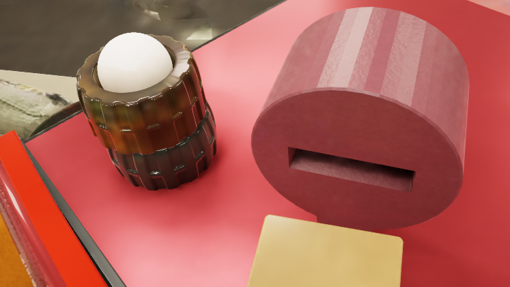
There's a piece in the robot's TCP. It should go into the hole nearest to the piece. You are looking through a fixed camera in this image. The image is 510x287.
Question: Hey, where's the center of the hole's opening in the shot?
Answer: (348, 169)

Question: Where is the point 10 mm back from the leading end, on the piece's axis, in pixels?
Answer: (326, 263)

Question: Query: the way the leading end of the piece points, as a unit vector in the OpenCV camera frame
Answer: [0.24, -0.80, 0.55]

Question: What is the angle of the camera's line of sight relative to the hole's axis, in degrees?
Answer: 51 deg

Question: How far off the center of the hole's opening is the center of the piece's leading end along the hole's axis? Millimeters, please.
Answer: 24.9 mm

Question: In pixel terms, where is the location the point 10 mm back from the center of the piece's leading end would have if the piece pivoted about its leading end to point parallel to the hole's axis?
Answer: (324, 261)

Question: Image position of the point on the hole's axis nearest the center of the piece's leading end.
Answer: (331, 231)

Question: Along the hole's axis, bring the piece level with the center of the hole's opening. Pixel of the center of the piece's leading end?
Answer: (349, 169)

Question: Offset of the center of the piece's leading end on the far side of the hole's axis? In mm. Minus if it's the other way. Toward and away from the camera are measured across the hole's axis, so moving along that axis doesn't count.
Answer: -0.2

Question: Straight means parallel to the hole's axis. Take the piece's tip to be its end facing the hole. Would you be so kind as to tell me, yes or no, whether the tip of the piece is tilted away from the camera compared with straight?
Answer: No

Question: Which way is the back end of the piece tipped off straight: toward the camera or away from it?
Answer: The back end is tipped away from the camera.

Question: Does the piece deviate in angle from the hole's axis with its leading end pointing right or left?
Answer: left
